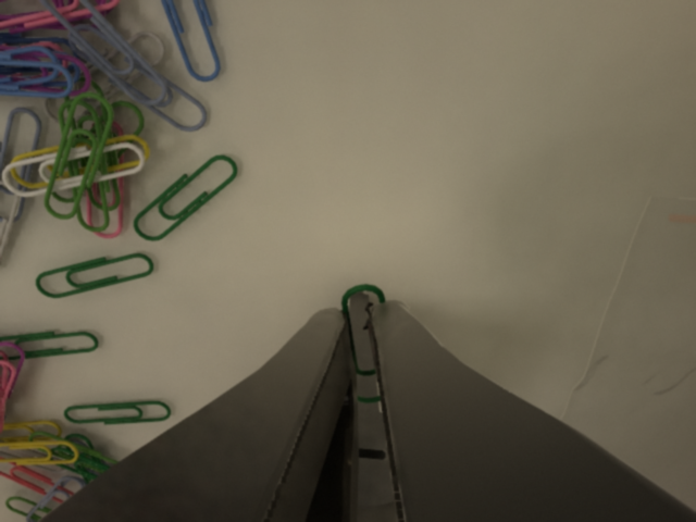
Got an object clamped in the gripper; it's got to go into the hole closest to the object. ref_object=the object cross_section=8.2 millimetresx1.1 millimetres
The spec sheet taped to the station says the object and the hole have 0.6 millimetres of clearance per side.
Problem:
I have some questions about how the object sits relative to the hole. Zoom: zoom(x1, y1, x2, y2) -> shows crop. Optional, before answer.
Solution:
zoom(280, 240, 540, 500)
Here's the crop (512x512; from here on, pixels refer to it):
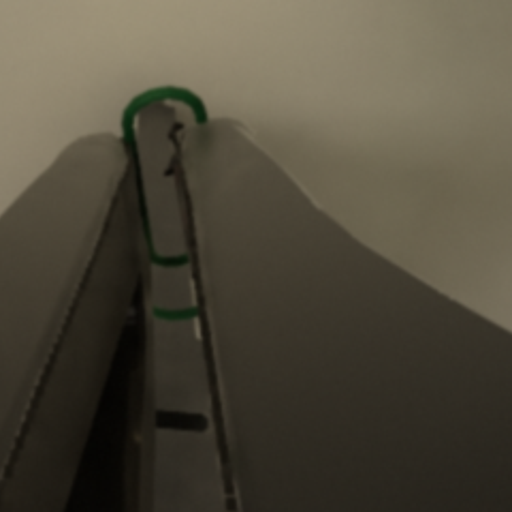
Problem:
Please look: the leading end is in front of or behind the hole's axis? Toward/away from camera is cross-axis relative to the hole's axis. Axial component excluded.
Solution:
Behind
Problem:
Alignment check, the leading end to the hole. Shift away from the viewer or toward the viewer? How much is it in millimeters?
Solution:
2 mm toward
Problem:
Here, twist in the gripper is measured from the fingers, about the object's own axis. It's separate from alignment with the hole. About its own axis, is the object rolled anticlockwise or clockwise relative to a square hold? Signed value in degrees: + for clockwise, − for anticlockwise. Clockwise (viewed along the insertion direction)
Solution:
-6
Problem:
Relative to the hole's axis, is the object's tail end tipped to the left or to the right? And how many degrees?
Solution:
12° left
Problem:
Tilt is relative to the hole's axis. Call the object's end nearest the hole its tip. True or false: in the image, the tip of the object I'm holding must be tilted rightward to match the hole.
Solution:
False
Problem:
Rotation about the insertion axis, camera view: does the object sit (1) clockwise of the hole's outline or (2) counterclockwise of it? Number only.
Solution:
2
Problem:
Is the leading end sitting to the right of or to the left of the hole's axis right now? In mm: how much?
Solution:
0 mm
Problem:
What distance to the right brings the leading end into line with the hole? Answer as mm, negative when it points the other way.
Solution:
0
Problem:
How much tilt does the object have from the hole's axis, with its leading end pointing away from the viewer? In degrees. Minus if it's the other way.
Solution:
11
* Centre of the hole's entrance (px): x=162, y=419
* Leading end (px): x=185, y=317
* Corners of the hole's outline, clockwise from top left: x=115, y=405, x=208, y=414, x=209, y=432, x=115, y=424
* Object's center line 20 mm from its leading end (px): x=166, y=182
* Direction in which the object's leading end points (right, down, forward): [0.11, 0.71, 0.69]
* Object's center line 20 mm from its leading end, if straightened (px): x=220, y=157
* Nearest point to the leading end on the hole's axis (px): x=181, y=331
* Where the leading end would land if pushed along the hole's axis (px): x=166, y=405
